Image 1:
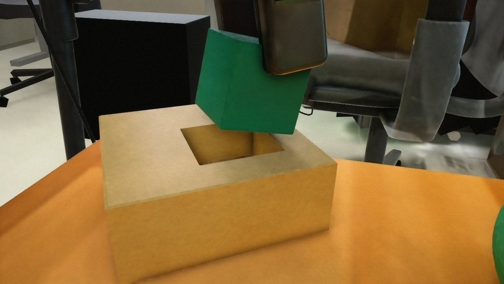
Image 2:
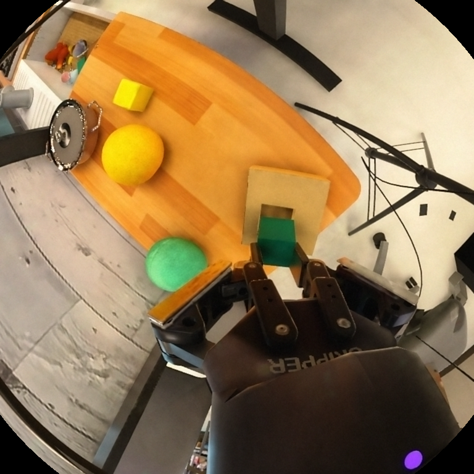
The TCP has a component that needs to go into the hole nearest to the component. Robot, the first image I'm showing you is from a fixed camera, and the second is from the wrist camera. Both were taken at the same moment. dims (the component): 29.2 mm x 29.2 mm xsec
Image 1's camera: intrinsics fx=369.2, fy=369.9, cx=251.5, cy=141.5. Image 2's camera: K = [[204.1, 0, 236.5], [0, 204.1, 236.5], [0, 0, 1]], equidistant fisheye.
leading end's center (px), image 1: (242, 118)
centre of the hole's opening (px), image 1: (229, 139)
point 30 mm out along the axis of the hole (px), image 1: (228, 60)
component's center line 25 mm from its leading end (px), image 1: (257, 52)
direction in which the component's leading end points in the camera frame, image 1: [-0.22, 0.92, 0.32]
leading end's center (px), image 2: (275, 231)
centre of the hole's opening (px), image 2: (275, 222)
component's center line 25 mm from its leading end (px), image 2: (274, 250)
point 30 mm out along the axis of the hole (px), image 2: (275, 236)
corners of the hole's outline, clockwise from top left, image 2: (260, 203), (295, 209), (289, 240), (256, 235)
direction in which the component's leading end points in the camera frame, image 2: [0.17, -0.64, 0.75]
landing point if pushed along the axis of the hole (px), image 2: (275, 227)
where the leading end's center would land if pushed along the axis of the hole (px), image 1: (242, 136)
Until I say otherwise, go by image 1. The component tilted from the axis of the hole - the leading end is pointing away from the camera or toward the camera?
toward
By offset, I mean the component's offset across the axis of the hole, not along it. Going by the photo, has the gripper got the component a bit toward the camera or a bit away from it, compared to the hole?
A bit away from the camera, 2.5 mm.
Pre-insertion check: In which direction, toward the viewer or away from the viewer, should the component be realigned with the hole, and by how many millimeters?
Toward the viewer, 2.5 mm
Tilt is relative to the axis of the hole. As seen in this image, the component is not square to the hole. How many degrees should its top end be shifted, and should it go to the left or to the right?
12.4 degrees, to the left
